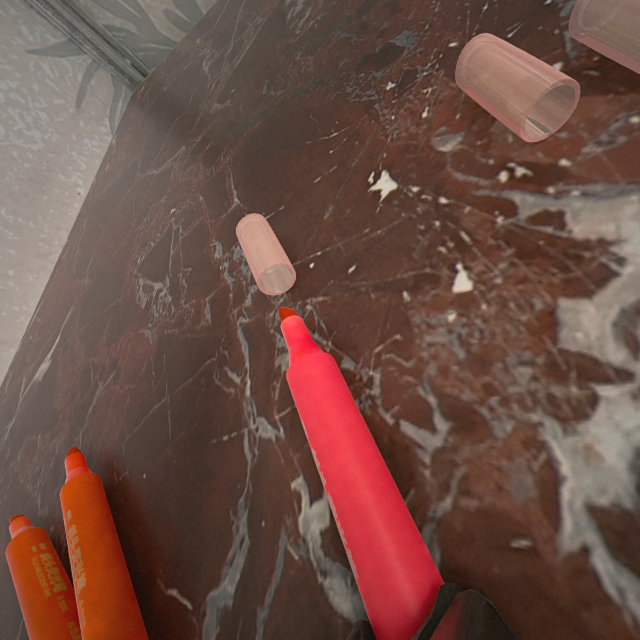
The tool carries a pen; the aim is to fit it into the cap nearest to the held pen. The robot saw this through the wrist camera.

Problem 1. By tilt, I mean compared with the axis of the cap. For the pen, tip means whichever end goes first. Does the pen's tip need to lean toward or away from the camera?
It needs to lean toward the camera.
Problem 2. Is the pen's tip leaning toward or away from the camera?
It's leaning away from the camera.
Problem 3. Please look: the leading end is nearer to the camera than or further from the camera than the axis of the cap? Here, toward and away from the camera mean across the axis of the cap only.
further
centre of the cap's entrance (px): (277, 280)
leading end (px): (285, 309)
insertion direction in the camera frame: [-0.37, -0.68, 0.63]
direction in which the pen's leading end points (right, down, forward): [-0.34, -0.67, 0.66]
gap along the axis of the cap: 12.3 mm
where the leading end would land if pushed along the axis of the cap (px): (275, 287)
